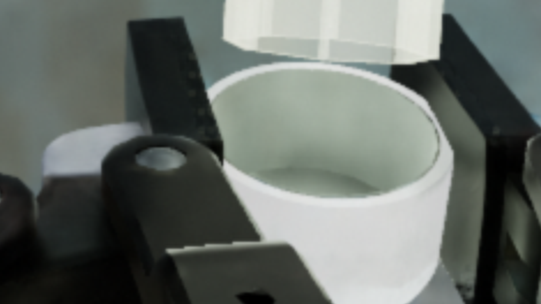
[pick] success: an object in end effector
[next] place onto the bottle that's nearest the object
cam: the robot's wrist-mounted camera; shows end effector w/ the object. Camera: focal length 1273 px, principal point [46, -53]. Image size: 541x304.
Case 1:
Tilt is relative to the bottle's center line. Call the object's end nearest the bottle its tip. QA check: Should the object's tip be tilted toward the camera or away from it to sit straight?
The tip should be tilted 23° away from the camera.

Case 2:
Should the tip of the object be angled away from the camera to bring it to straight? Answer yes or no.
yes

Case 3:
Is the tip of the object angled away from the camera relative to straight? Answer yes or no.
no
